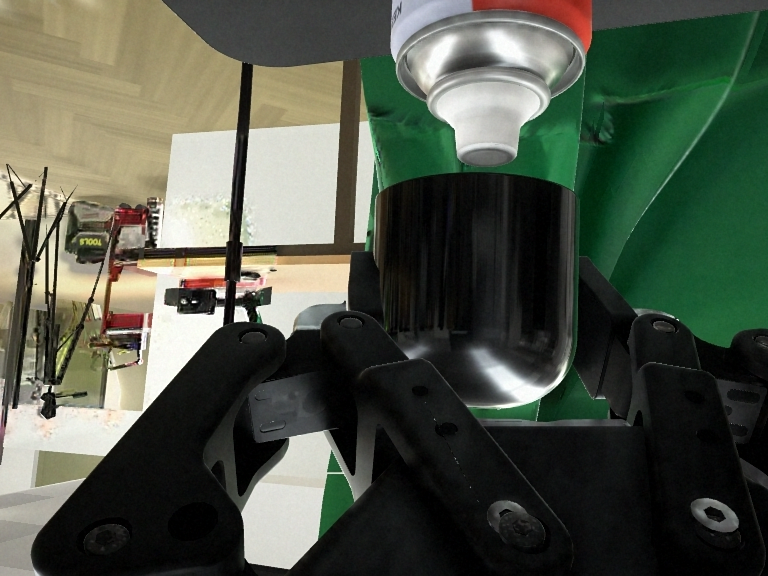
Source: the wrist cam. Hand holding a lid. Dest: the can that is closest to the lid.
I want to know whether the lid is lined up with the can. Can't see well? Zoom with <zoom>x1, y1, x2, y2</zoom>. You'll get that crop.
<zoom>280, 120, 610, 450</zoom>
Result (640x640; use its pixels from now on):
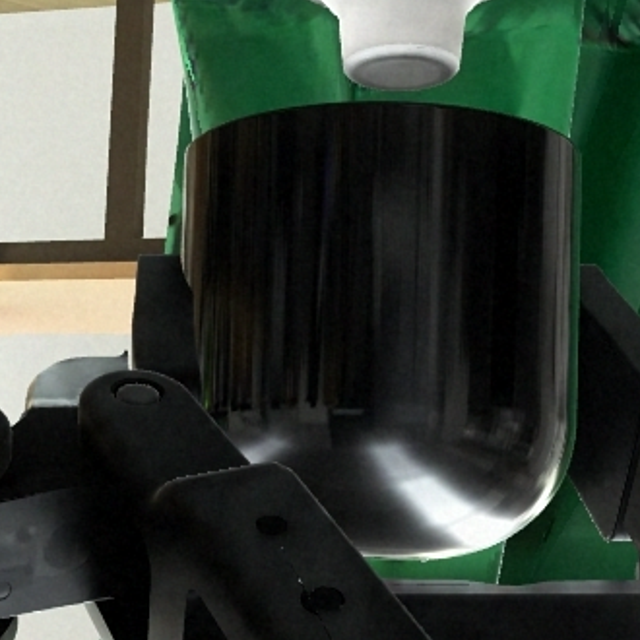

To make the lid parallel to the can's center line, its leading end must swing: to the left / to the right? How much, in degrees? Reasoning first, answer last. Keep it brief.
Leading end at (378, 164)
50 mm back along its center line: (368, 533)
If it were straight, that would be at (371, 533)
The difference has a component of 3.1 px to the left
At about 7.69 px/mm, that's 3.1 / 7.69 = 0.4 mm
Its back end leans asin(0.4 / 50) = 0° that way
Answer: 0°

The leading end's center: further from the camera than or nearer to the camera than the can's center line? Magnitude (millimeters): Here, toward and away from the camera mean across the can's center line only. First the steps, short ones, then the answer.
Leading end at (378, 164), can at (400, 74)
Gap along the axis ≈ 11.6 mm
Pushed straight on, it lands at (379, 84)
Its miss has a component of 9.7 px further from the camera
Scale that way ≈ 2.56 px/mm
Offset = 9.7 / 2.56 = 3.8 mm
Answer: further, 3.8 mm

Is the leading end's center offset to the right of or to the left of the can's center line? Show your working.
Leading end at (378, 164), can at (400, 74)
Gap along the axis ≈ 11.6 mm
Pushed straight on, it lands at (379, 84)
Its miss has a component of 20.9 px to the left
Scale that way ≈ 7.38 px/mm
Offset = 20.9 / 7.38 = 2.8 mm
Answer: left

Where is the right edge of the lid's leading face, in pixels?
(579, 165)

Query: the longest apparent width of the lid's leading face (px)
397 px

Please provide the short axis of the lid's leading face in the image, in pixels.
112 px

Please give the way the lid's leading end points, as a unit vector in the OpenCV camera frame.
[0.05, -0.99, 0.15]

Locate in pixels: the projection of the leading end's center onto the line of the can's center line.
(399, 156)
